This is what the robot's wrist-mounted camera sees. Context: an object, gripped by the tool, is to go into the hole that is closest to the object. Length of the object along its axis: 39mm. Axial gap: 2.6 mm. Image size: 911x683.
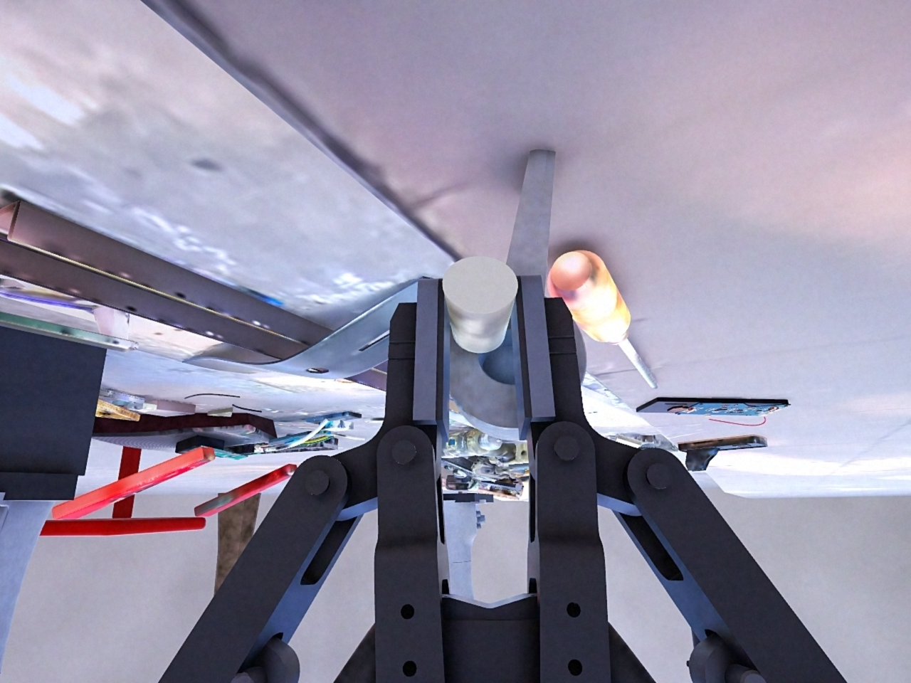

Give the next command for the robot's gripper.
Tilt the object's tail end 4.4° to the left, pivoting on its leading end. Shift the object 9.4 mm to the right and 8.0 mm nearer to the camera. Then push it straight in.
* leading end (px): (478, 332)
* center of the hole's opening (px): (512, 356)
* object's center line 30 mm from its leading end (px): (480, 297)
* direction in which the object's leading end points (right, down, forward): [0.03, 0.28, 0.96]
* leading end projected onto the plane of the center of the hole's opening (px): (479, 335)
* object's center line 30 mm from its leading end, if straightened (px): (471, 297)
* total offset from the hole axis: 12.3 mm
